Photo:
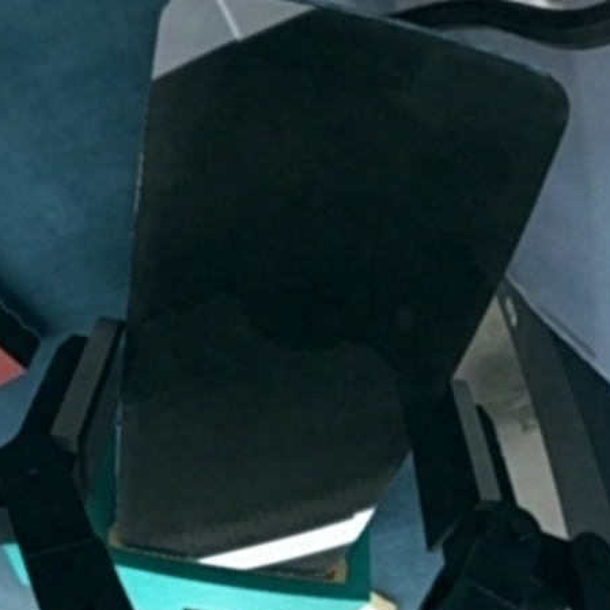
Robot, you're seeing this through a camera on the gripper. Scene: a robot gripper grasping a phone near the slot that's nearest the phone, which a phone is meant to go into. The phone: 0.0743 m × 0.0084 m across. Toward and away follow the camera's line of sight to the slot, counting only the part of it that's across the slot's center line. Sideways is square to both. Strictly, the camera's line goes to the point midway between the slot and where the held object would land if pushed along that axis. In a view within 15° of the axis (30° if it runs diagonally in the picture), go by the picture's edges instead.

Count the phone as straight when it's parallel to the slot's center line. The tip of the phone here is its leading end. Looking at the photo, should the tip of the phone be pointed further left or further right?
It should be pointed further left.
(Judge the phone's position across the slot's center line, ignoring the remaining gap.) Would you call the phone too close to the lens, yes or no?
Yes
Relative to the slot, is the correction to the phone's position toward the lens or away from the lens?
Away from the lens
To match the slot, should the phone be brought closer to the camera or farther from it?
Farther
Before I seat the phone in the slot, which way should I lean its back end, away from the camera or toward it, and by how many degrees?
Toward the camera, by 6.7 degrees.
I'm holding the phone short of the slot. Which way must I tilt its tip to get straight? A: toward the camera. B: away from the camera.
B
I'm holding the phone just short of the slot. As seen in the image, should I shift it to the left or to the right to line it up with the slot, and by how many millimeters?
To the right, 1 mm
